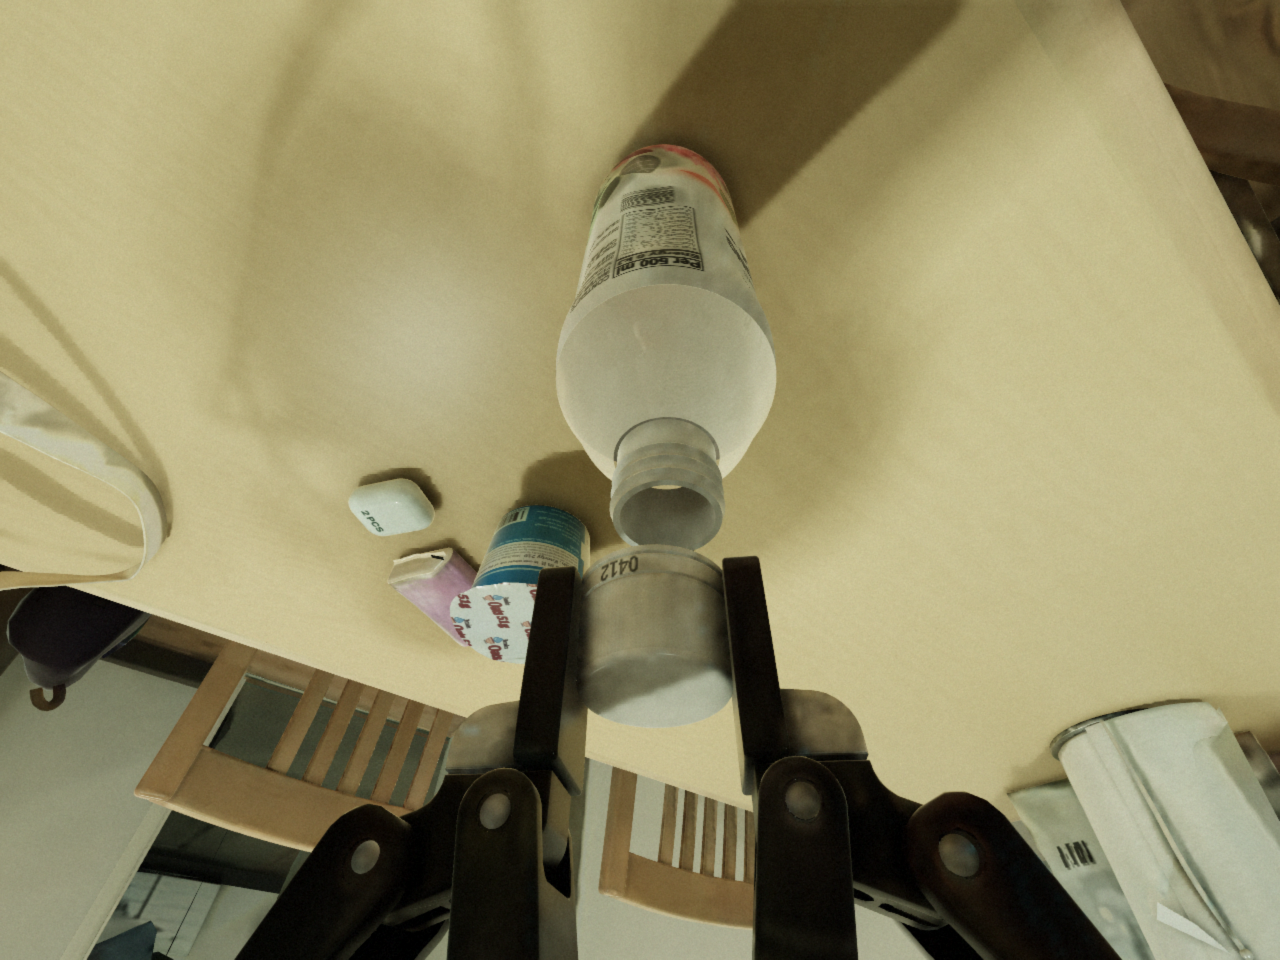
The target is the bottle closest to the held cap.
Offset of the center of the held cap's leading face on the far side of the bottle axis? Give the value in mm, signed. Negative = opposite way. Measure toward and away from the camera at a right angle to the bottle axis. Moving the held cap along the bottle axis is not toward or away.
6.7

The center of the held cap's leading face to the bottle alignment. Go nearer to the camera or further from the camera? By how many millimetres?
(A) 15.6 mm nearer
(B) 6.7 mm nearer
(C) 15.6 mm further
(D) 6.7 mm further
B
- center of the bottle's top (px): [667, 519]
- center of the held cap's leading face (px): [654, 592]
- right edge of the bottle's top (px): [723, 519]
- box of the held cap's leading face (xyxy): [579, 543, 729, 633]
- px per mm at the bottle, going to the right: 4.4
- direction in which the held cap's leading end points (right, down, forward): [0.02, -0.68, 0.73]
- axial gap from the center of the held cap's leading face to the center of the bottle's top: 15.2 mm
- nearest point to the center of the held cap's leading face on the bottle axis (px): [668, 573]
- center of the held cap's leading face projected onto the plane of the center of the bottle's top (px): [654, 539]
